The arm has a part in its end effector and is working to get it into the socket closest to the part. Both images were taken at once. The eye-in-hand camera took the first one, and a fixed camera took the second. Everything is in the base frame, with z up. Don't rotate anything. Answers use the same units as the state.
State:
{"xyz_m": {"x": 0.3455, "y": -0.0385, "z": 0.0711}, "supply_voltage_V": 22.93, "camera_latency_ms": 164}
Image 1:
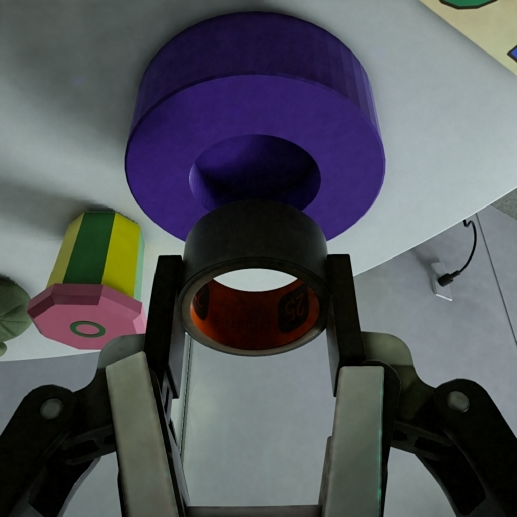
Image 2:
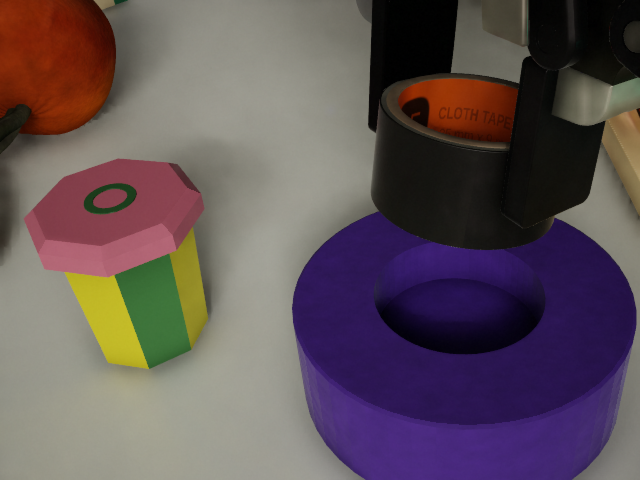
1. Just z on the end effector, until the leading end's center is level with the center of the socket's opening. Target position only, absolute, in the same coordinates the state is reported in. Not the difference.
{"x": 0.3455, "y": -0.0385, "z": 0.0395}
